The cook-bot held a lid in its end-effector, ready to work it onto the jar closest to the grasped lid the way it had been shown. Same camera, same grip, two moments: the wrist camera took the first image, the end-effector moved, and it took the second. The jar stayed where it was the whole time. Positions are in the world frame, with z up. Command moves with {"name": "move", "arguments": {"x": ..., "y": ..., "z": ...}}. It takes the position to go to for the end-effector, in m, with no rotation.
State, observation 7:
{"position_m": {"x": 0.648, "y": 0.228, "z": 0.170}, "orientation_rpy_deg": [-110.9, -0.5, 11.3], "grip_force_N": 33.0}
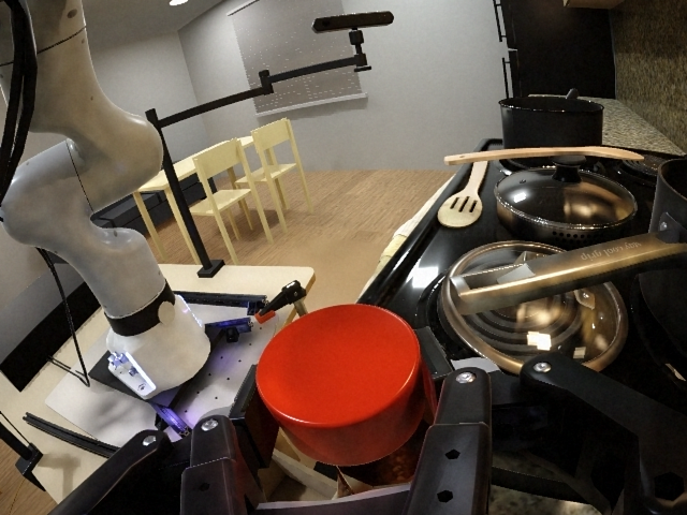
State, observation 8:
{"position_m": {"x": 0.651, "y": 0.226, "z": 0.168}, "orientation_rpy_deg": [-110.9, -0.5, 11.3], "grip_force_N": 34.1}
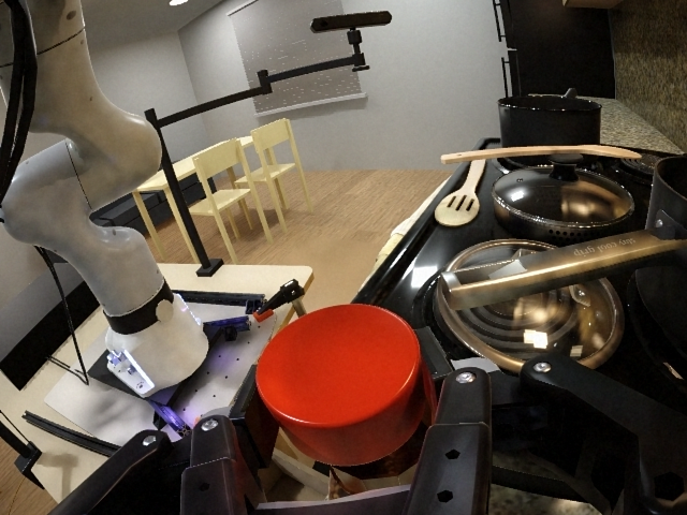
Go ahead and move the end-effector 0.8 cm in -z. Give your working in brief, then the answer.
Now at {"x": 0.651, "y": 0.226, "z": 0.168}
Move by {"x": 0.000, "y": 0.000, "z": -0.008}
x: 0.651 + 0.000 = 0.651
y: 0.226 + 0.000 = 0.226
z: 0.168 - 0.008 = 0.160
=> {"name": "move", "arguments": {"x": 0.651, "y": 0.226, "z": 0.160}}

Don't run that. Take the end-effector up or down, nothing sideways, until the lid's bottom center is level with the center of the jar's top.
{"name": "move", "arguments": {"x": 0.651, "y": 0.226, "z": 0.157}}

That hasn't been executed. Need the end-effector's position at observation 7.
{"x": 0.648, "y": 0.228, "z": 0.170}
